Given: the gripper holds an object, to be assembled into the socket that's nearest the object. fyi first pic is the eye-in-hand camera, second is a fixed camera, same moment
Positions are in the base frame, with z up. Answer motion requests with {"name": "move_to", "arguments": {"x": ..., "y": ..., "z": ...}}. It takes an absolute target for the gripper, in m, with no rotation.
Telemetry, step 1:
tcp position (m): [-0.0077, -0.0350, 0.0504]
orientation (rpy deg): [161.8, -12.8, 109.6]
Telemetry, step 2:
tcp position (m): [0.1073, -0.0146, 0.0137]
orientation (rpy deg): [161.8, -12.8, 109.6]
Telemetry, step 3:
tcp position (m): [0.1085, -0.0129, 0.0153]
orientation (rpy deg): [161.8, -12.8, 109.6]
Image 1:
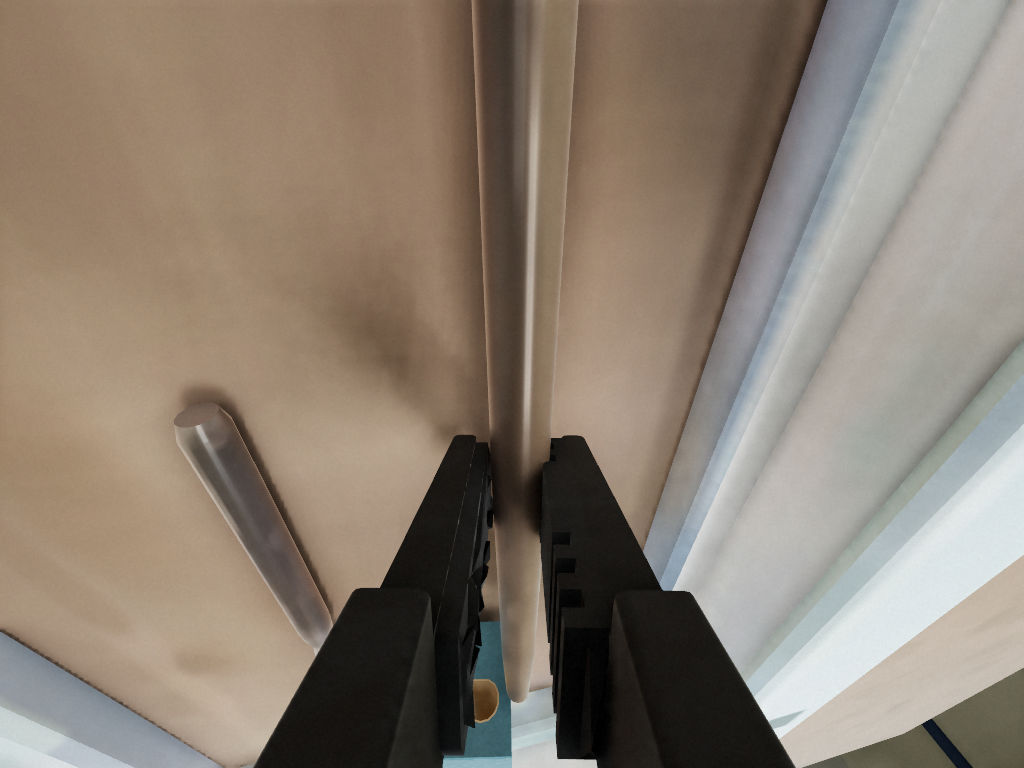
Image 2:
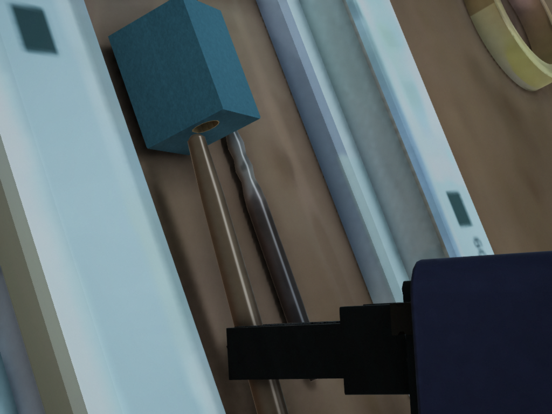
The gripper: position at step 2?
[0.1073, -0.0146, 0.0137]
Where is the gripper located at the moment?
[0.1085, -0.0129, 0.0153]
